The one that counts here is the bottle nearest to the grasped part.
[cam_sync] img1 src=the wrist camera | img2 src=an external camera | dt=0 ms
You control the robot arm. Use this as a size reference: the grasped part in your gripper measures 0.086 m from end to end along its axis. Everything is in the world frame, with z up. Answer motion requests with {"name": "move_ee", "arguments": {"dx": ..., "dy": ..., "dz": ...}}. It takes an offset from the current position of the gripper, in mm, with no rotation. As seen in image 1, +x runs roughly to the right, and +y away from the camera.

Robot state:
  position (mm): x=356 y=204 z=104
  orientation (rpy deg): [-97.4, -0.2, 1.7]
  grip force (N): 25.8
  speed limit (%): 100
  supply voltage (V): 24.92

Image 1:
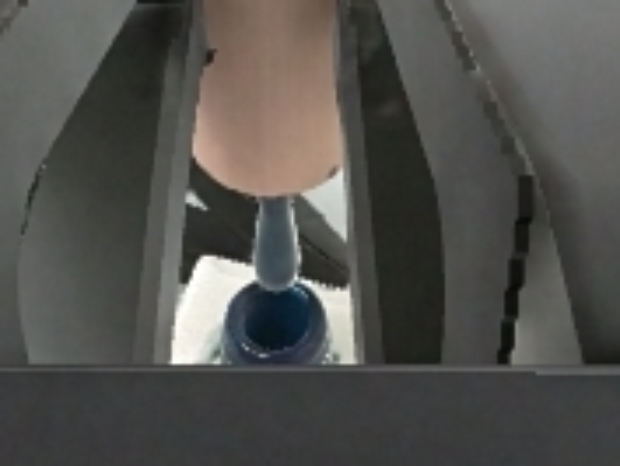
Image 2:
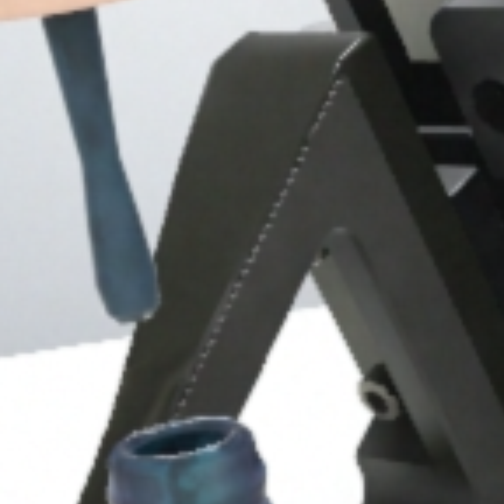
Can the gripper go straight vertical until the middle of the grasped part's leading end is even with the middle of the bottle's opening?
{"name": "move_ee", "arguments": {"dx": 0, "dy": 0, "dz": -10}}
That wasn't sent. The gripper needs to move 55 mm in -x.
{"name": "move_ee", "arguments": {"dx": -55, "dy": 0, "dz": 0}}
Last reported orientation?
[-97.4, -0.2, 1.7]
